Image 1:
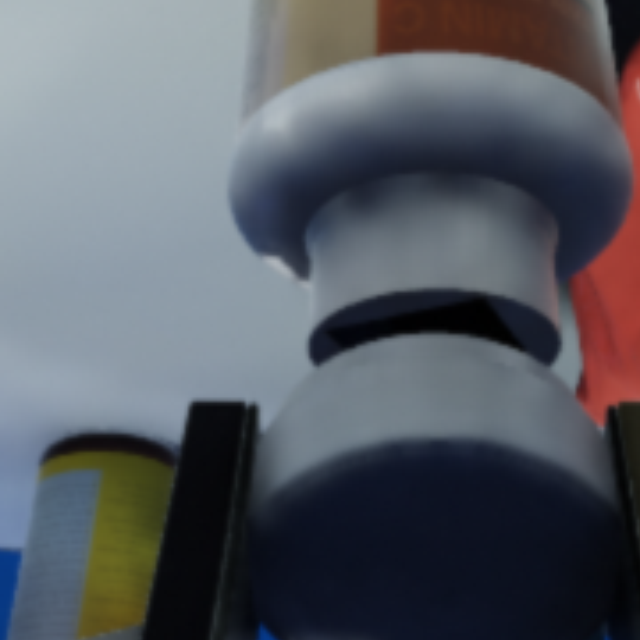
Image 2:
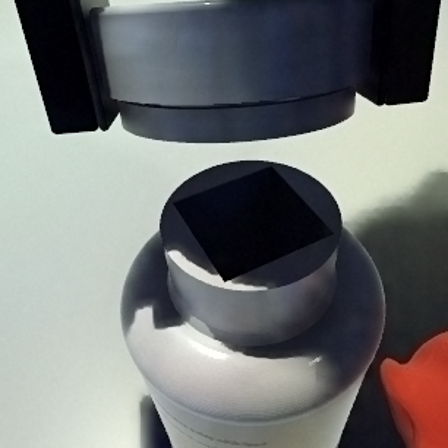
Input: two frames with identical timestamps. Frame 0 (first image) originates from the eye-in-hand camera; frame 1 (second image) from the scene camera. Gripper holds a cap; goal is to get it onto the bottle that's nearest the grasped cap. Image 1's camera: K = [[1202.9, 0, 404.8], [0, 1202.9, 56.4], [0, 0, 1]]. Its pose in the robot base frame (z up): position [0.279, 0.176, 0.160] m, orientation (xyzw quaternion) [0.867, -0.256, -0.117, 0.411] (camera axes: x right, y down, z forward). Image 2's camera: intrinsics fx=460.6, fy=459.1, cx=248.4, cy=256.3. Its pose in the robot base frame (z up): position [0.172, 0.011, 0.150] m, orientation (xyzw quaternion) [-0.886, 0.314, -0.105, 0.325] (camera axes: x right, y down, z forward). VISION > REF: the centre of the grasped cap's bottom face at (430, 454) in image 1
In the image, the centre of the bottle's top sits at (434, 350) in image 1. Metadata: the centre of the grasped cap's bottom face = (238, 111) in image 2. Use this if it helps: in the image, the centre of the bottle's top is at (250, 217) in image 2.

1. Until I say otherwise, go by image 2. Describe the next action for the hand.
Swing the cap's rear end 20.8° toward the camera, pivoting on its leading end. Shift the cap 1.5 mm right and 7.5 mm toward the camera. Then slide it straight on.
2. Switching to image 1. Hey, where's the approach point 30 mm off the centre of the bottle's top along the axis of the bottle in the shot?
(440, 603)
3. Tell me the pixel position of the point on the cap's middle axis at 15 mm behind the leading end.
(433, 570)
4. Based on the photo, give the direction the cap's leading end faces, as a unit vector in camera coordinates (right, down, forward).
[-0.01, -0.50, 0.87]
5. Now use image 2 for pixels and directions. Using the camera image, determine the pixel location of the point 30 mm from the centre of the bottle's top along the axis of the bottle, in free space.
(247, 48)
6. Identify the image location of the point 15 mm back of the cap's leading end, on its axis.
(231, 4)
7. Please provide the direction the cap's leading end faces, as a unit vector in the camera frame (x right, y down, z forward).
[0.06, 0.87, 0.49]
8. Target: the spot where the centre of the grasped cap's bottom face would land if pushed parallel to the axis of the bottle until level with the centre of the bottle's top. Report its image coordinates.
(241, 188)
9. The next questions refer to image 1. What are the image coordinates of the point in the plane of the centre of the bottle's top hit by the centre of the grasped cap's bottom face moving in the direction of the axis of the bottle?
(427, 322)
